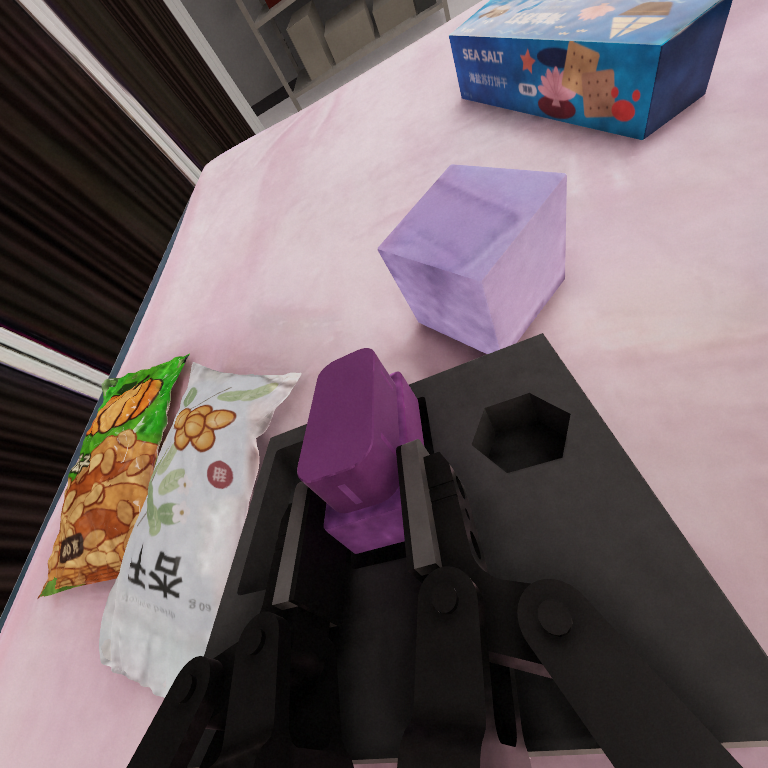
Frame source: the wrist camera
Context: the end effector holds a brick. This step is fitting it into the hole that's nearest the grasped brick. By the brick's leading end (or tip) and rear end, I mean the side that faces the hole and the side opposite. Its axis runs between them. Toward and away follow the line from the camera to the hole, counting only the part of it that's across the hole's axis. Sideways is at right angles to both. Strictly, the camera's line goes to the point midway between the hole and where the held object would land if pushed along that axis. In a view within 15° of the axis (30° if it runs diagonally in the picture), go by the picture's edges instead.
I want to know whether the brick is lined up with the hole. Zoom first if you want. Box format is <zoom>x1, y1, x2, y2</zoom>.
<zoom>260, 340, 600, 680</zoom>
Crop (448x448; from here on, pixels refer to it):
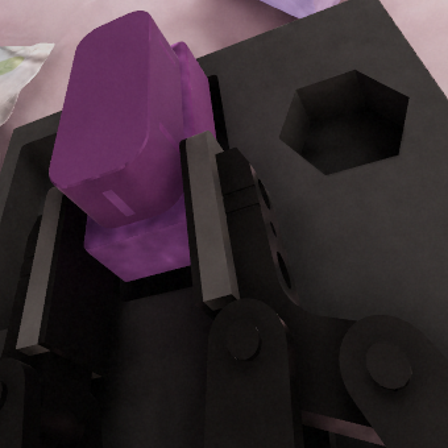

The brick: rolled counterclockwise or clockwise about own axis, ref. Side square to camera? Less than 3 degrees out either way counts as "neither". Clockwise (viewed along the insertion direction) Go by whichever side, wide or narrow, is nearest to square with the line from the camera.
clockwise

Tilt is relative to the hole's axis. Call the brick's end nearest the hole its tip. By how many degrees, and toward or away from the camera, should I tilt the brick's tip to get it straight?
2 degrees, away from the camera.

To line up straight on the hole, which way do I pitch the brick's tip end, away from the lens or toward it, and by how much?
Away from the lens, 2°

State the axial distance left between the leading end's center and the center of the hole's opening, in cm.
0.2

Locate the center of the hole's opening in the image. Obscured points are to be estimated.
(175, 170)

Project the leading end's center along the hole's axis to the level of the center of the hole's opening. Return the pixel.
(173, 166)

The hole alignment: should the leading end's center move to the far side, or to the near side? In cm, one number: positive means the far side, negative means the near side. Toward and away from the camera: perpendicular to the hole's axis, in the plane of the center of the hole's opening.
-0.2

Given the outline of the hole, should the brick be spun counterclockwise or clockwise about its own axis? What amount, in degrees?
1 degree clockwise

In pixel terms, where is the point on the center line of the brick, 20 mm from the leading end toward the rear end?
(138, 123)

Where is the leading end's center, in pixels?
(171, 164)

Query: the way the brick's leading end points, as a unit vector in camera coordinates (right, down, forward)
[0.46, 0.68, 0.56]
